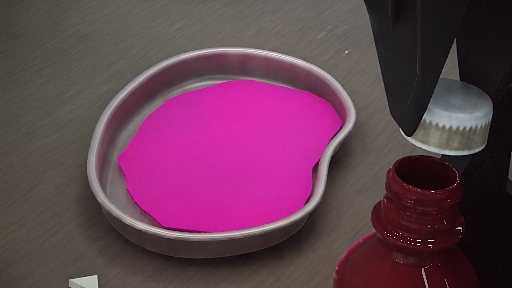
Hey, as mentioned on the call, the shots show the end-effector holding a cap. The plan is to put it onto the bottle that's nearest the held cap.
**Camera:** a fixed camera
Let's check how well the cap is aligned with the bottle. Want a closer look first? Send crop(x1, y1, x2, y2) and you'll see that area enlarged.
crop(332, 60, 512, 240)
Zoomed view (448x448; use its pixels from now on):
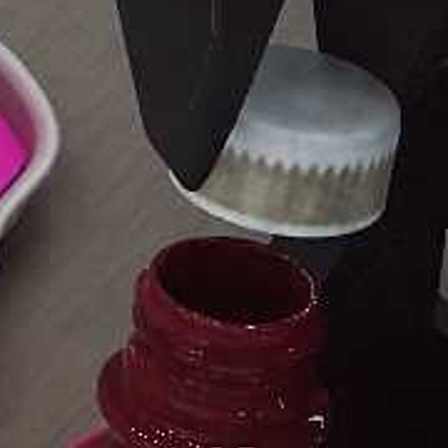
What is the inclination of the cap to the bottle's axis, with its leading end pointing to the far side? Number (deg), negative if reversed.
-3
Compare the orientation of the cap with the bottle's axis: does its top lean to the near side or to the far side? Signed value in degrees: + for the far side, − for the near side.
3
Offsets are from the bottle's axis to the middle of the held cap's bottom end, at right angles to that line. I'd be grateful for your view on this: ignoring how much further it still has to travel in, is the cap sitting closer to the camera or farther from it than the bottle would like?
farther
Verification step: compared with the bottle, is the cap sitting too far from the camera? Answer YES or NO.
YES
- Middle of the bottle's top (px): (234, 280)
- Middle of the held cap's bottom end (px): (275, 185)
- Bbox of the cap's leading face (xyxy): [167, 134, 384, 238]
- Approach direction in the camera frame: [-0.08, 0.85, 0.52]
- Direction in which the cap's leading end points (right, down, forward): [-0.12, 0.88, 0.47]
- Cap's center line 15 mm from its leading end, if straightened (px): (292, 91)
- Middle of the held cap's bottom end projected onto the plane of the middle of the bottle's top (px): (263, 258)
